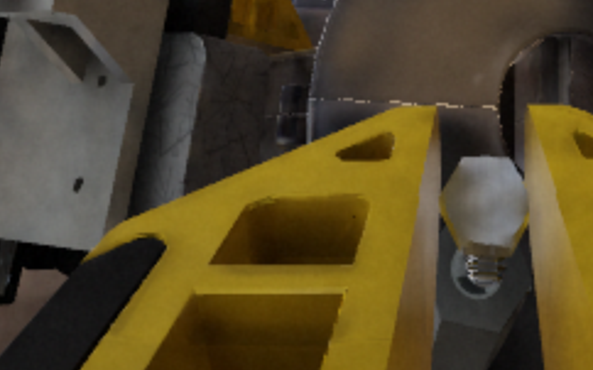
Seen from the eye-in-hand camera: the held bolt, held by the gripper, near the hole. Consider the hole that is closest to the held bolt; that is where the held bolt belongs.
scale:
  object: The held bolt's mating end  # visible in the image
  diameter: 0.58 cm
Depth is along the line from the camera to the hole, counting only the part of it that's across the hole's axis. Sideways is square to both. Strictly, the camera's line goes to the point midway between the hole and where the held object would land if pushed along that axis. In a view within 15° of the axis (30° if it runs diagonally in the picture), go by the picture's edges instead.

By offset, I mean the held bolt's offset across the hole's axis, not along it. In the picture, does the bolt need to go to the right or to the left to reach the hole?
It needs to go to the left.
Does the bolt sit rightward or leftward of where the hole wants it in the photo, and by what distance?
Rightward, 1 mm
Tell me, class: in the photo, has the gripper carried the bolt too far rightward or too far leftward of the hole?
It has carried it too far rightward.
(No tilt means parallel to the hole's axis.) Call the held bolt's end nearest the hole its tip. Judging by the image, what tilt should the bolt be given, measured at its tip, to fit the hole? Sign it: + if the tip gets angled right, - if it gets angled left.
-6°
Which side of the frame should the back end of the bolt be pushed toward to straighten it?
Right
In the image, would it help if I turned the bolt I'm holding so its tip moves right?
No
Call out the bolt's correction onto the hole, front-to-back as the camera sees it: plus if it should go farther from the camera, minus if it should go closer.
+2 mm
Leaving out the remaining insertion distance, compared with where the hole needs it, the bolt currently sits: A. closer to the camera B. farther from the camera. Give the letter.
A
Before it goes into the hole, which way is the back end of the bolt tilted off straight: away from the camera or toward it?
The back end is tilted 3° toward the camera.
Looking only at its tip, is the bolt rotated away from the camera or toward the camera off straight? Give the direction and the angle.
Away from the camera, 3°
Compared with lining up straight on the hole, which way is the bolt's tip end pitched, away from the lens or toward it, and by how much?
Away from the lens, 3°
